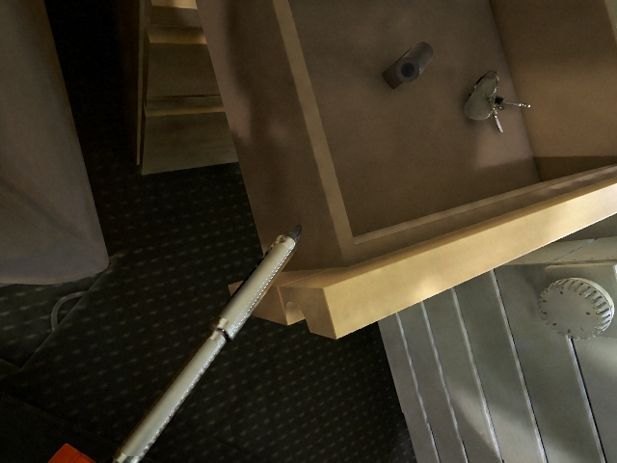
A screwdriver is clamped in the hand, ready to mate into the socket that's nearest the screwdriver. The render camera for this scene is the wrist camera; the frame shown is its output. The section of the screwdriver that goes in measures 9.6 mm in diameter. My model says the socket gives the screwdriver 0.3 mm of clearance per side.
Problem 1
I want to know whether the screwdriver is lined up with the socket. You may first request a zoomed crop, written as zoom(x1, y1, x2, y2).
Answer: zoom(160, 30, 490, 360)
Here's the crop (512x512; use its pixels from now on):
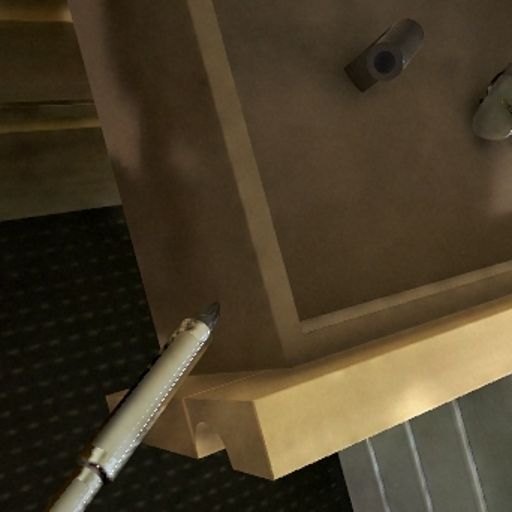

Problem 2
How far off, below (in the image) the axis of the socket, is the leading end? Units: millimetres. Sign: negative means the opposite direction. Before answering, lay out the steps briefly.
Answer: Leading end at (218, 302), socket at (384, 62)
Gap along the axis ≈ 160.5 mm
Pushed straight in, it lands at (390, 84)
Its miss has a component of 20.5 px toward the bottom of the picture
Scale that way ≈ 2.23 px/mm
Offset = 20.5 / 2.23 = 9.2 mm
Final answer: 9.2

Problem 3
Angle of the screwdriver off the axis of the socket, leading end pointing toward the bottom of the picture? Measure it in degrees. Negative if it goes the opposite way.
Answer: 3

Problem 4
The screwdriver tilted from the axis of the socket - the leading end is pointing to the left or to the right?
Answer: Left

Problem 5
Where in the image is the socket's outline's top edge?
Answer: (387, 50)

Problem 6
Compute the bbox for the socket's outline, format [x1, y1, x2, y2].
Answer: [373, 50, 395, 73]

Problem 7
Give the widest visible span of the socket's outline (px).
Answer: 23

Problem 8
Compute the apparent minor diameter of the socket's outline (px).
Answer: 22

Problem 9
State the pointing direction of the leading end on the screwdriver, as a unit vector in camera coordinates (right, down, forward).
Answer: [0.44, -0.62, 0.65]

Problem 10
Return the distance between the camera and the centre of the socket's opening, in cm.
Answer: 27.9 cm

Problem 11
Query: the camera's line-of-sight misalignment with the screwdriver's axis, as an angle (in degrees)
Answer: 49

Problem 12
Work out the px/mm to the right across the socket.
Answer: 2.2

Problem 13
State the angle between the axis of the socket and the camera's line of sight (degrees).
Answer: 25

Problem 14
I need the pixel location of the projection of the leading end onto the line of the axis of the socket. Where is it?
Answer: (202, 274)

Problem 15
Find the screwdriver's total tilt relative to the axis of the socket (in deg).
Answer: 5
